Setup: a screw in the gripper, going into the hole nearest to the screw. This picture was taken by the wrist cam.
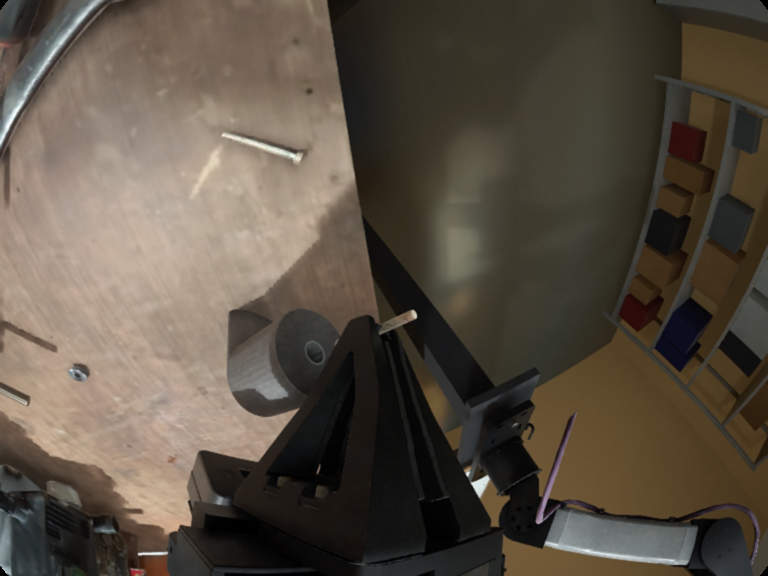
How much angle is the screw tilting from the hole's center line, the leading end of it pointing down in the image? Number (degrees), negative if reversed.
-1.0

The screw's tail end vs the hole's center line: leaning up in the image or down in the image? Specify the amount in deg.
1.0° down

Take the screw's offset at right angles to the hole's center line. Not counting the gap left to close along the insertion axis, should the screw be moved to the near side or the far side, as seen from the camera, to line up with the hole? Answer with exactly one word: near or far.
far

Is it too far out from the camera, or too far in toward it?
Too far in toward the camera, 1.8 mm.

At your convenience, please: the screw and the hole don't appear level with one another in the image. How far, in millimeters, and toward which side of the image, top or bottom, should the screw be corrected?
Toward the top, 2.5 mm

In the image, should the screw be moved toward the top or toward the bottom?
Top

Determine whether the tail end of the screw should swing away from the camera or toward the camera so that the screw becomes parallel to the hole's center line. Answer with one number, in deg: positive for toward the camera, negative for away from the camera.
-7.1

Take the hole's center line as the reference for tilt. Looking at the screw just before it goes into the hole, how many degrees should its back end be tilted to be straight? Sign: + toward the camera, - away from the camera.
-7.1°

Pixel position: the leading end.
(340, 346)

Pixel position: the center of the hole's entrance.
(315, 352)

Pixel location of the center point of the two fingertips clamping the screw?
(372, 328)

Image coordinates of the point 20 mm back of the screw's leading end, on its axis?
(373, 332)

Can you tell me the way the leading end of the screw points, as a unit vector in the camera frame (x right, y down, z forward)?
[-0.70, 0.39, 0.60]

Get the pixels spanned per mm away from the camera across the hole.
1.5

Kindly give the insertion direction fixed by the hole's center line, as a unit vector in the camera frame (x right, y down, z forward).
[-0.76, 0.43, 0.49]

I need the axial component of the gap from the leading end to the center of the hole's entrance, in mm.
17.1

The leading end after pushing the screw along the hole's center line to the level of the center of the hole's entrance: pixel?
(314, 358)
